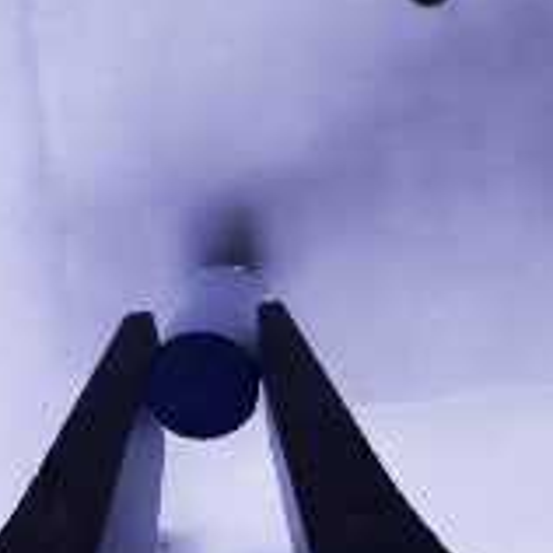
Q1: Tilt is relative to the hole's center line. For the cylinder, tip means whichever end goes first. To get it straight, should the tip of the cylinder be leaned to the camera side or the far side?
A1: Lean it 5° to the camera side.
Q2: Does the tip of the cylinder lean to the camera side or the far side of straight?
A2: It leans to the far side, by 5°.
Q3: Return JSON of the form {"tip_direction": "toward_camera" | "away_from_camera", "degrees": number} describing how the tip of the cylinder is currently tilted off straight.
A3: {"tip_direction": "away_from_camera", "degrees": 5}
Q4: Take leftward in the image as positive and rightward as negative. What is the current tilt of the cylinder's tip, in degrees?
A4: -2°
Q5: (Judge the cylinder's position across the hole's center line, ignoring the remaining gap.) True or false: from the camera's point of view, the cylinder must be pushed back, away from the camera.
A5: True
